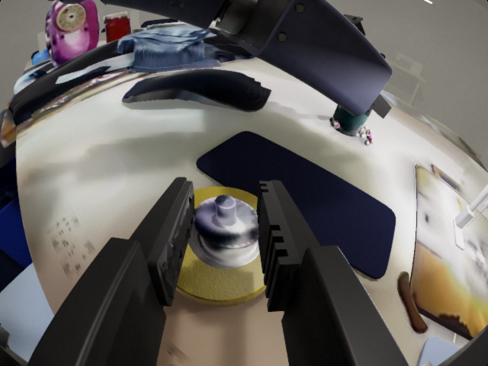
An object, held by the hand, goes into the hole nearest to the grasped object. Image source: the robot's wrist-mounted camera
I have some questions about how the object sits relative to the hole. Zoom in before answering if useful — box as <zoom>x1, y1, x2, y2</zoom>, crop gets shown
<zoom>140, 166, 340, 366</zoom>
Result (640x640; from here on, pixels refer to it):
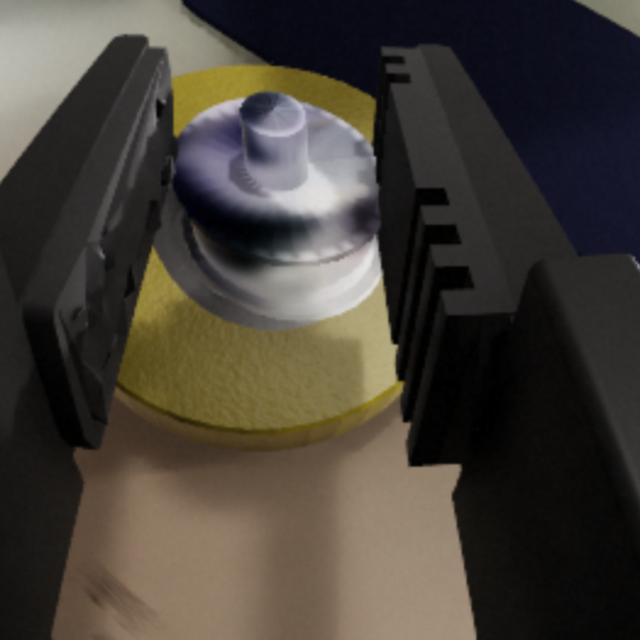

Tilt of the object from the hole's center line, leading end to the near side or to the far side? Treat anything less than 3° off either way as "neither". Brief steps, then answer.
Leading end at (282, 231)
10 mm back along its center line: (281, 166)
If it were straight, that would be at (286, 181)
The difference has a component of 15.7 px to the far side
At about 8.36 px/mm, that's 15.7 / 8.36 = 1.9 mm
Its tail end leans asin(1.9 / 10) = 11° that way, so its leading end points to the near side
So: Near side

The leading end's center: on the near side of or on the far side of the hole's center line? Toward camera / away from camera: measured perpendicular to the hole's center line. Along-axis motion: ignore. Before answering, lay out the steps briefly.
Leading end at (282, 231), hole at (256, 220)
Gap along the axis ≈ 23.3 mm
Pushed straight in, it lands at (275, 310)
Its miss has a component of 89.8 px to the near side
Scale that way ≈ 6.11 px/mm
Offset = 89.8 / 6.11 = 14.7 mm
So: Near side

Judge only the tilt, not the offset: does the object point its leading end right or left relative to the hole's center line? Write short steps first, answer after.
Leading end at (282, 231)
10 mm back along its center line: (281, 166)
If it were straight, that would be at (286, 181)
The difference has a component of 5.6 px left
At about 10.14 px/mm, that's 5.6 / 10.14 = 0.6 mm
Its tail end leans asin(0.6 / 10) = 3° that way, so its leading end points right
So: Right
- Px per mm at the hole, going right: 6.7
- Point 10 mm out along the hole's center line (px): (256, 183)
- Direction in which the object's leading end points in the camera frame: [-0.04, 0.82, 0.57]
